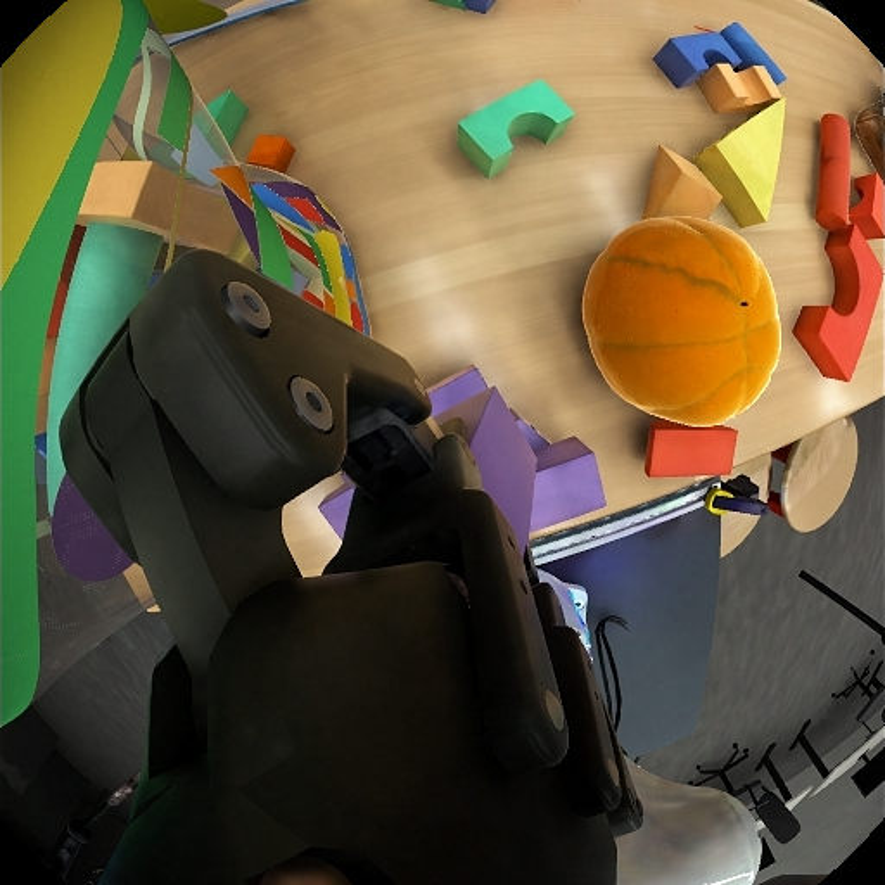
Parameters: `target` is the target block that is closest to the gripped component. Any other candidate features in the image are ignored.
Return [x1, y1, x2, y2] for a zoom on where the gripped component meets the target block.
[320, 290, 620, 590]
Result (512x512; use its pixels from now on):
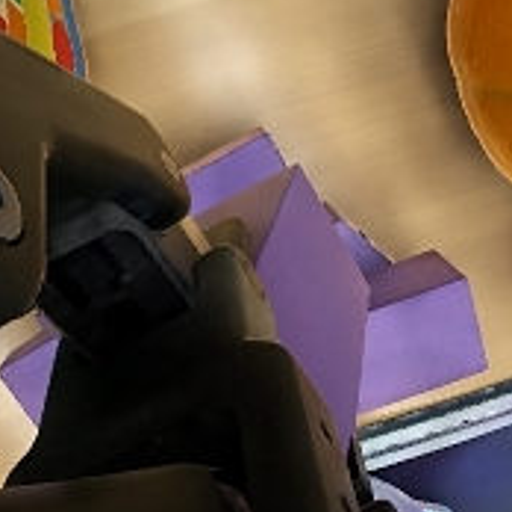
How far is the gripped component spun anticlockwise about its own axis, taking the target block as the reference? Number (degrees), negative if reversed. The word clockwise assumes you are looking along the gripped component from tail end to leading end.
1.8
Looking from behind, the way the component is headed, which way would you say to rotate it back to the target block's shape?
Clockwise.
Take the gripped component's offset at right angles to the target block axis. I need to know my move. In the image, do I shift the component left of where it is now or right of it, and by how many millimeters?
Left of it, 2.6 mm
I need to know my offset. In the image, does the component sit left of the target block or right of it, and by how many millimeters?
Right of it, 2.6 mm
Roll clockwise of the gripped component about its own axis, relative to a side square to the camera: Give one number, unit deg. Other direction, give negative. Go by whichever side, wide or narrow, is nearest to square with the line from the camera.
32.5
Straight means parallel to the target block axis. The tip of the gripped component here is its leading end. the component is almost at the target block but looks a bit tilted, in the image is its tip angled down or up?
its tip is angled up.
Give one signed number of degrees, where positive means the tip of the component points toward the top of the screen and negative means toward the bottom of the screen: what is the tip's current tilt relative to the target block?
11.3
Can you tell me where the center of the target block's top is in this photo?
(203, 224)
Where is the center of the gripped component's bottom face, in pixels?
(207, 286)
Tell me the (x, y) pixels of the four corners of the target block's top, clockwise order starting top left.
(91, 230), (267, 129), (316, 219), (142, 313)
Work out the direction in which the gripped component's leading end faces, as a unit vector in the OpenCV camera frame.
[0.25, -0.43, 0.87]
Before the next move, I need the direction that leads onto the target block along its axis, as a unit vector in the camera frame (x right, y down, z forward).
[0.01, -0.26, 0.97]
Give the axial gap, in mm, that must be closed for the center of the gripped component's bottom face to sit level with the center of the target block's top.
Can't tell exactly when looking along the axis: probably 62 to 88 mm. A look from the side would help.
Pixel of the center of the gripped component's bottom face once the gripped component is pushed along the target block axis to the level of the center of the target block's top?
(209, 221)
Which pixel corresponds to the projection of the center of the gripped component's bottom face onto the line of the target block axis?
(197, 290)
